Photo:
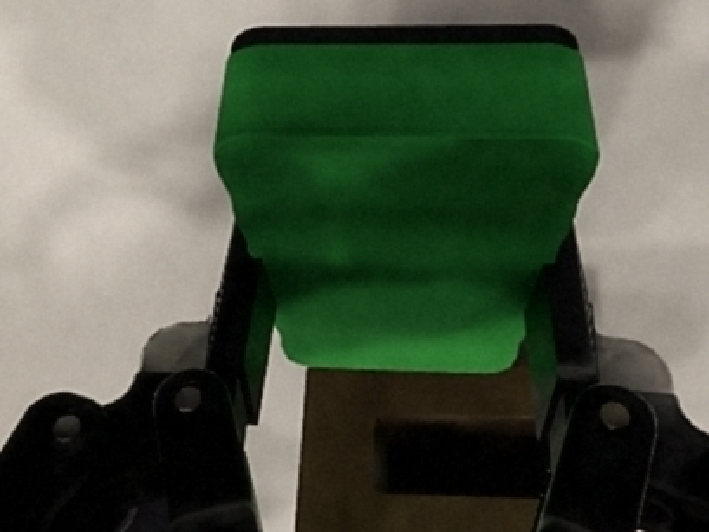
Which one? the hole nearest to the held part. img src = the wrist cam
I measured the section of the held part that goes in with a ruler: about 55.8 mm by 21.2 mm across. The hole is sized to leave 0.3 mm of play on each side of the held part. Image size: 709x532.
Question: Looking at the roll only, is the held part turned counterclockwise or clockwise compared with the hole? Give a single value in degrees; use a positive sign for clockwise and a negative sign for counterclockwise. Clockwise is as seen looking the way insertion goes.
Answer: -1
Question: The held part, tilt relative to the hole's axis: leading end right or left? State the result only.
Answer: Left
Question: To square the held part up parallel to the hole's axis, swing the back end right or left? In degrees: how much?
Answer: 9° left
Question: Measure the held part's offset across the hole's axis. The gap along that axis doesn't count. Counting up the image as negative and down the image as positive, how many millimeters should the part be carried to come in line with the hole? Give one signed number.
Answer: +25.0 mm
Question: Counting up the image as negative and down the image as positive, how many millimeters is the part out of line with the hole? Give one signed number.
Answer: -25.0 mm
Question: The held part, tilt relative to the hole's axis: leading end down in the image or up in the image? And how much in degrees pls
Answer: 1° down
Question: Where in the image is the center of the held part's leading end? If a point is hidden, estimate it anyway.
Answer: (397, 331)
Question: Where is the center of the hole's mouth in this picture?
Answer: (474, 454)
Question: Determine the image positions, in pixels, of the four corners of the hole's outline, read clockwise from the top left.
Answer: (374, 413), (578, 416), (585, 500), (372, 492)
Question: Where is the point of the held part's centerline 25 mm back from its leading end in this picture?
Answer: (398, 293)
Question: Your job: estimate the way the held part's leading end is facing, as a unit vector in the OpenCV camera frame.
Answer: [0.09, 0.48, 0.87]
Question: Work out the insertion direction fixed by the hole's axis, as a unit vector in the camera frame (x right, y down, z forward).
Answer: [0.24, 0.45, 0.86]
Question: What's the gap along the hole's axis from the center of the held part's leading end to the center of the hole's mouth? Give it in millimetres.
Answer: Unclear from nearly end-on: roughly 27 to 52 mm. A side view would help.
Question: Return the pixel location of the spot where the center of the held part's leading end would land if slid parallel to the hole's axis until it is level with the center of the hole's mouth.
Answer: (415, 370)
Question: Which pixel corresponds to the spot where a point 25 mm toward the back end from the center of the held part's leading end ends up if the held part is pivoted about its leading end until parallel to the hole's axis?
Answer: (381, 296)
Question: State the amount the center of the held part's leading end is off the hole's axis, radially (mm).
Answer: 29.1
